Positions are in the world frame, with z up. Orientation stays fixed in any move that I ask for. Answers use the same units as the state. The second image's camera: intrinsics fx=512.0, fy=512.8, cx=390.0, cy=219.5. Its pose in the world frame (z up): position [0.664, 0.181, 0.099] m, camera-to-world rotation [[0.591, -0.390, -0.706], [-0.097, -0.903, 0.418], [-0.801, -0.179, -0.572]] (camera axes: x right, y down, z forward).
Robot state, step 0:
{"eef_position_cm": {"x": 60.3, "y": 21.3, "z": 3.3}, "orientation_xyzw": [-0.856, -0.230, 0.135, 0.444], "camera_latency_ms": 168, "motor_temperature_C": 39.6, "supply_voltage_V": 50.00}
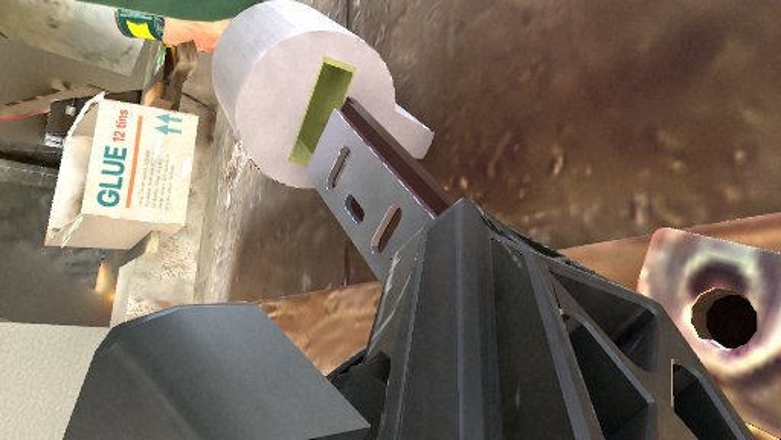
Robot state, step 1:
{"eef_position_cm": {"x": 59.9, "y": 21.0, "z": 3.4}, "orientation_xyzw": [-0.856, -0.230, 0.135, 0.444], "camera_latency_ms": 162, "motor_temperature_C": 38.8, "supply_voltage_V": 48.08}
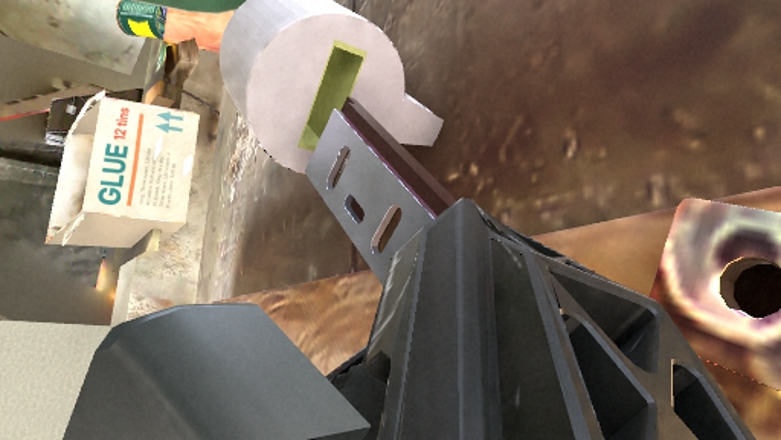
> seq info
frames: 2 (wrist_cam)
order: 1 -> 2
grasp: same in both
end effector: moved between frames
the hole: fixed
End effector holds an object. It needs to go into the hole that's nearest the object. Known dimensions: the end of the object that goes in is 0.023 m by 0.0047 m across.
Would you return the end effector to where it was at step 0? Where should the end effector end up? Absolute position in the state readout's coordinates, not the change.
{"x": 60.3, "y": 21.3, "z": 3.3}
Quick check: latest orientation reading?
[-0.856, -0.230, 0.135, 0.444]
